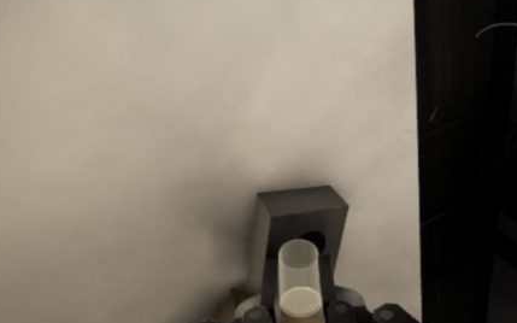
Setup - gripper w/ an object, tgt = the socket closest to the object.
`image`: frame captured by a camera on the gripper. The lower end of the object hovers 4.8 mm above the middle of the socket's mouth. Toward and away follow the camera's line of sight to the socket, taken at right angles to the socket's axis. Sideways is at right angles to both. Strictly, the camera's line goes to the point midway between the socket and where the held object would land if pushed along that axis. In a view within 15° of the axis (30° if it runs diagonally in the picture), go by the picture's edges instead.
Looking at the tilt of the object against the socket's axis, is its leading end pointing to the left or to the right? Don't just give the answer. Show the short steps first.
Leading end at (298, 254)
30 mm back along its center line: (300, 298)
If it were straight, that would be at (322, 293)
The difference has a component of 20.6 px to the left
At about 1.97 px/mm, that's 20.6 / 1.97 = 10.5 mm
Its tail end leans asin(10.5 / 30) = 20° that way, so its leading end points to the right
=> right
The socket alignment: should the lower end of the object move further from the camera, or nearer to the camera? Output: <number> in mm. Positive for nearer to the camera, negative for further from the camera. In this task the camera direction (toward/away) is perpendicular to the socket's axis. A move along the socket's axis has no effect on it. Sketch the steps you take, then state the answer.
Leading end at (298, 254), socket at (308, 247)
Gap along the axis ≈ 4.8 mm
Pushed straight in, it lands at (295, 249)
Its miss has a component of 6.0 px nearer to the camera
Scale that way ≈ 1.13 px/mm
Offset = 6.0 / 1.13 = 5.3 mm
=> -5.3
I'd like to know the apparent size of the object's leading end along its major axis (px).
40
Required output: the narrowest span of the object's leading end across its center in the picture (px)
31
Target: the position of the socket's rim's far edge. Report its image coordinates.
(315, 259)
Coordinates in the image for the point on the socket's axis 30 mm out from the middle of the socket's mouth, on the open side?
(332, 284)
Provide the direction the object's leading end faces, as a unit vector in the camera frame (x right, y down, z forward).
[-0.01, -0.41, 0.91]
